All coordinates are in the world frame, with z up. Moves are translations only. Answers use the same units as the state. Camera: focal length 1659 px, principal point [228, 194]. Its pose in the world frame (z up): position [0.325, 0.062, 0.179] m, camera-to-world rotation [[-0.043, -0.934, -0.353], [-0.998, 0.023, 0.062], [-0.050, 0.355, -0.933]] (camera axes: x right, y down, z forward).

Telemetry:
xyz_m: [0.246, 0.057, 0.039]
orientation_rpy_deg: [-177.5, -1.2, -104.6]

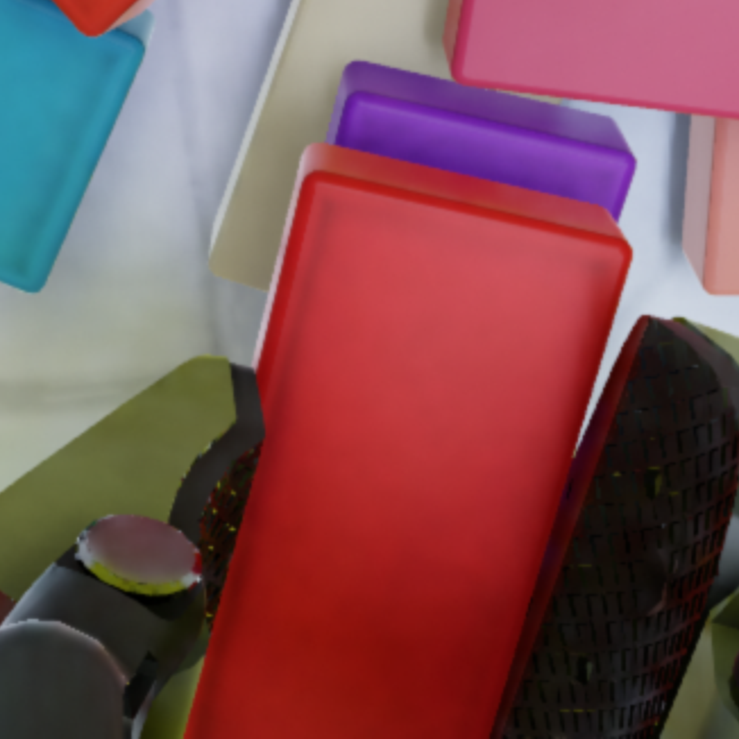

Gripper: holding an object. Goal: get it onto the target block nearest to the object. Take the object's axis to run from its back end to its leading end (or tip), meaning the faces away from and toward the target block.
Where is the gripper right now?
[0.246, 0.057, 0.039]

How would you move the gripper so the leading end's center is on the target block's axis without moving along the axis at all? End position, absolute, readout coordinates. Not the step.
[0.248, 0.053, 0.039]

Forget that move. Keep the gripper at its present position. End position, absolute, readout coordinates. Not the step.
[0.246, 0.057, 0.039]

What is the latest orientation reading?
[-177.5, -1.2, -104.6]
